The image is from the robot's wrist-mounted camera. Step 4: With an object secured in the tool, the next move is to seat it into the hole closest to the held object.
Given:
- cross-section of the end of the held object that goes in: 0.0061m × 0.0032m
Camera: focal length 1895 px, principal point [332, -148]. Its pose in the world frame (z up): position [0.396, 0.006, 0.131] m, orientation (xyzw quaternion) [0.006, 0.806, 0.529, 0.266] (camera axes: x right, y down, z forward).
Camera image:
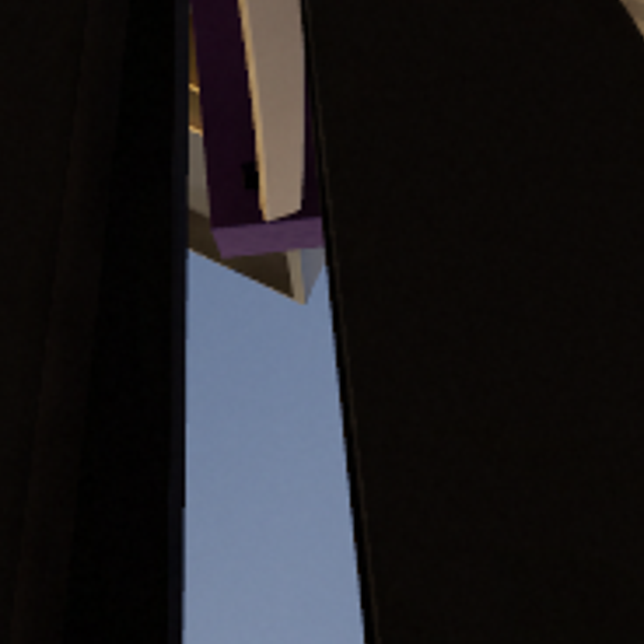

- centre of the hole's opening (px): [264, 174]
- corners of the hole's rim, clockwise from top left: [240, 163], [285, 158], [288, 185], [242, 190]
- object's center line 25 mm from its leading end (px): [277, 177]
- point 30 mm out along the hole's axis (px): [257, 138]
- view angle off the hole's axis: 10 degrees
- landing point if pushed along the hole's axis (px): [281, 208]
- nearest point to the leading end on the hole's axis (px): [263, 171]
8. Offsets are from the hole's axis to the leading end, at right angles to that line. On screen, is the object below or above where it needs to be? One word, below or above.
below
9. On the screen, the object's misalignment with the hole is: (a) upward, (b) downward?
(b) downward
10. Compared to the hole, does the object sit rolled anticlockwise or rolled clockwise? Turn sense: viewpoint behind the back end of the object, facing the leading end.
anticlockwise
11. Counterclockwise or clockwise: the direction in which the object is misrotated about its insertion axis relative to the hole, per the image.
counterclockwise
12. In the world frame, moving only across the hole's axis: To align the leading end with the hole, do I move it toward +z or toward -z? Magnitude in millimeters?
3.8 mm -z
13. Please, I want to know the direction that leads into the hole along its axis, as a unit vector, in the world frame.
[0.32, 0.95, 0.00]
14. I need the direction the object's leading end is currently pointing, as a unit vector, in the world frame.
[0.32, 0.95, 0.01]
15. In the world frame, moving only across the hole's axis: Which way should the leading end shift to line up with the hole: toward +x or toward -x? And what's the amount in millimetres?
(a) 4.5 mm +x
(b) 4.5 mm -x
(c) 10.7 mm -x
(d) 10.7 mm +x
a
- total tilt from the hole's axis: 1 degree
